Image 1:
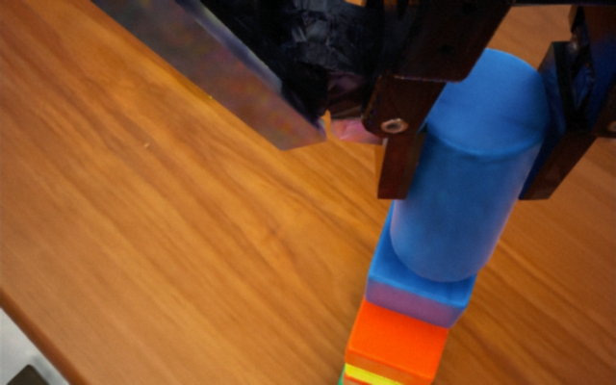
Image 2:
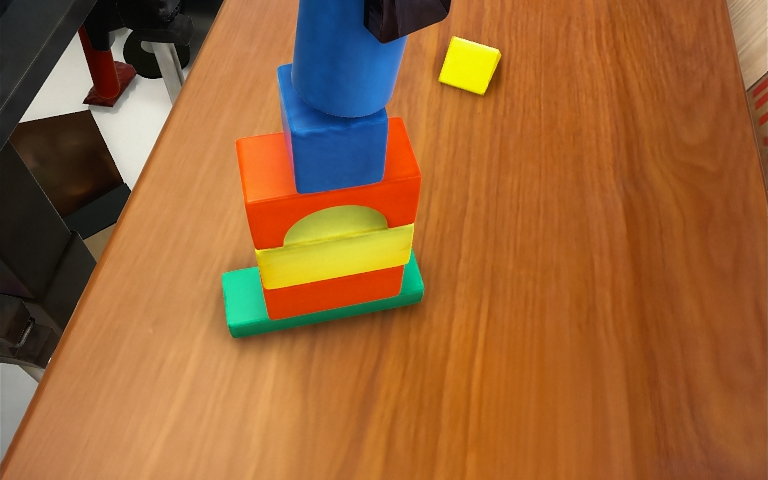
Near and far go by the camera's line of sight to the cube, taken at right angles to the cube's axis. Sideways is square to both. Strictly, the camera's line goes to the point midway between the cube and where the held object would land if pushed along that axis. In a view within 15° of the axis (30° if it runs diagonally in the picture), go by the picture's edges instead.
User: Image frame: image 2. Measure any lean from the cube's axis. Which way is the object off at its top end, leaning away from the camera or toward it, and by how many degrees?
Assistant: Away from the camera, 4°
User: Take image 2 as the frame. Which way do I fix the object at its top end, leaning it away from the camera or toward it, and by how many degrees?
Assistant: Toward the camera, 4°
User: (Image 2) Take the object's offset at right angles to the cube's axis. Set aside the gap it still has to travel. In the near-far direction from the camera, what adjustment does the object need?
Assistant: Move it farther from the camera.
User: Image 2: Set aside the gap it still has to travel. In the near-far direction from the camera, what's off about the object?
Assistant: It's too near the camera.
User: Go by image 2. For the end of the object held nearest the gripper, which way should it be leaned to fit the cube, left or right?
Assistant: left
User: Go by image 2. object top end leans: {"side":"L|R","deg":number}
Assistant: {"side":"R","deg":8}
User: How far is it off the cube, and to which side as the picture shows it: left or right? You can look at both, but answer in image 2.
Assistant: 3.3 mm to the right
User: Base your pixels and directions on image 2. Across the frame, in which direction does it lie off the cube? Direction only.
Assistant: right
